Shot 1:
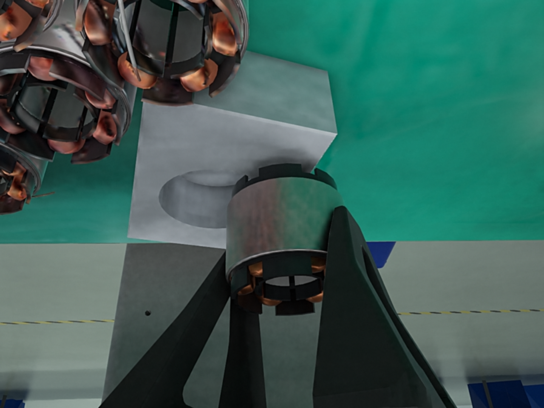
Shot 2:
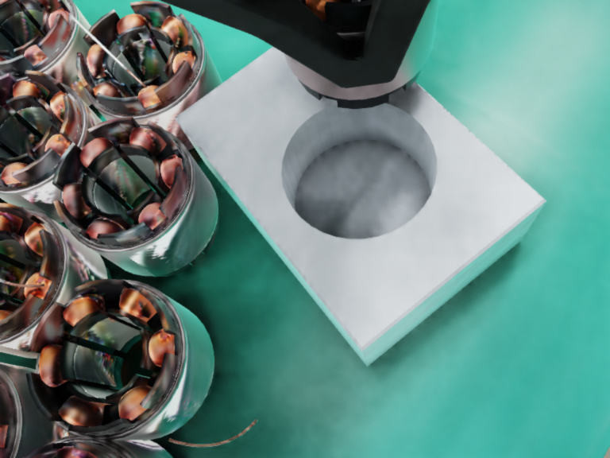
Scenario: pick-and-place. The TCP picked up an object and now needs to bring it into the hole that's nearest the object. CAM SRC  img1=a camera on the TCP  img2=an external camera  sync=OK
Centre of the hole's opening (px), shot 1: (214, 202)
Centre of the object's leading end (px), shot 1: (284, 195)
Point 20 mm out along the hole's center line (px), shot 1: (212, 243)
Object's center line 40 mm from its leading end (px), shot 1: (291, 294)
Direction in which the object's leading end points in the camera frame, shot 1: [-0.05, -0.85, 0.53]
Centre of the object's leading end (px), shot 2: (358, 51)
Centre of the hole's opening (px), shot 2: (357, 166)
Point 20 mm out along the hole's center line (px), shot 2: (353, 131)
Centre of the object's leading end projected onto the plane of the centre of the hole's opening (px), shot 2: (359, 70)
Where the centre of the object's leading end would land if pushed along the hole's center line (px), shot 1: (283, 175)
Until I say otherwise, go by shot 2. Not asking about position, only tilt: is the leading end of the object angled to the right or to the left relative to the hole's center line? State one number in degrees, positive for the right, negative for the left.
-1
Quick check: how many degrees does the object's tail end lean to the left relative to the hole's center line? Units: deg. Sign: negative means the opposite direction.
-1
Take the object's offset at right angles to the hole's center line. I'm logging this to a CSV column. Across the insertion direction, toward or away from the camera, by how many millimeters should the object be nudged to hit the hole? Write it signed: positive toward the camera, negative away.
34.1
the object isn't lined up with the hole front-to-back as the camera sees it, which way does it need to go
forward, toward the camera
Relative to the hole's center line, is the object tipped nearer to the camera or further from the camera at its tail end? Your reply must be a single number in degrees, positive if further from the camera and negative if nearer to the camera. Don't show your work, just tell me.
0
